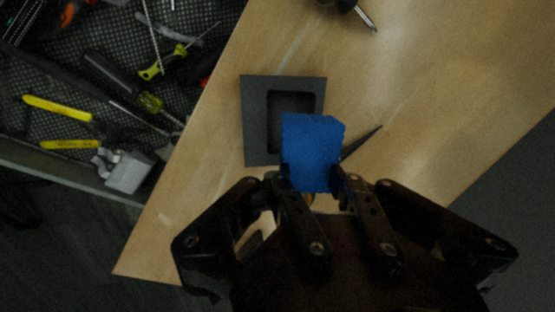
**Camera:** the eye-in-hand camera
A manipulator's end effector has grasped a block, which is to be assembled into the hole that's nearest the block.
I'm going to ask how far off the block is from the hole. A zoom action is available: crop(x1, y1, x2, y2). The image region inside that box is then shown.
crop(220, 40, 380, 200)
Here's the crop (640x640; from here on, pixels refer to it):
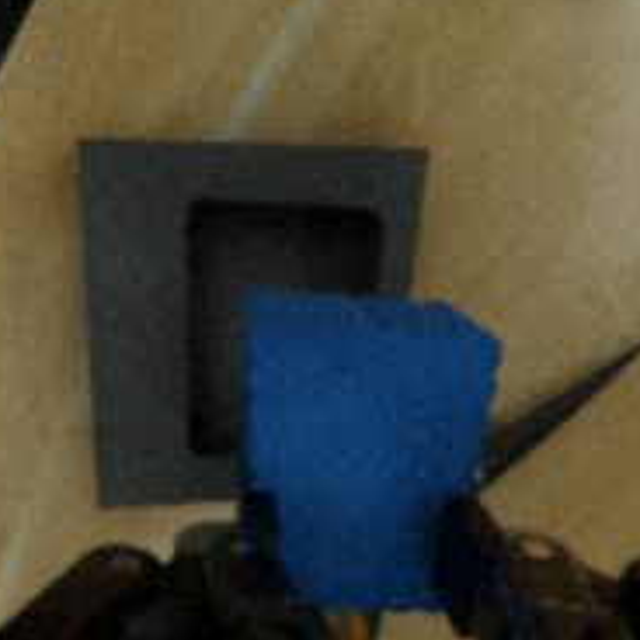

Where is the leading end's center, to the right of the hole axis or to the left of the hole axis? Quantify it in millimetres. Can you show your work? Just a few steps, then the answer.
Leading end at (338, 426), hole at (281, 336)
Gap along the axis ≈ 29.3 mm
Pushed straight in, it lands at (303, 388)
Its miss has a component of 23.8 px right
Scale that way ≈ 3.64 px/mm
Offset = 23.8 / 3.64 = 6.5 mm
Final answer: right, 6.5 mm

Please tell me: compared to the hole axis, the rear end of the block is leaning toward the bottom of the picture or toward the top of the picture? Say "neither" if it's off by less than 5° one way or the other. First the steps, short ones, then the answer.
Leading end at (338, 426)
20 mm back along its center line: (352, 460)
If it were straight, that would be at (368, 459)
The difference has a component of 0.4 px toward the bottom of the picture
At about 4.41 px/mm, that's 0.4 / 4.41 = 0.1 mm
Its rear end leans asin(0.1 / 20) = 0° that way
Final answer: neither

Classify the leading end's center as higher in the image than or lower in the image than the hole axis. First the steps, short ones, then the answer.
Leading end at (338, 426), hole at (281, 336)
Gap along the axis ≈ 29.3 mm
Pushed straight in, it lands at (303, 388)
Its miss has a component of 53.8 px toward the bottom of the picture
Scale that way ≈ 3.64 px/mm
Offset = 53.8 / 3.64 = 14.8 mm
Final answer: lower

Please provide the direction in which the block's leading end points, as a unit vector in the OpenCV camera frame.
[-0.01, -0.41, 0.91]

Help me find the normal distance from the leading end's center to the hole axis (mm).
16.2 mm
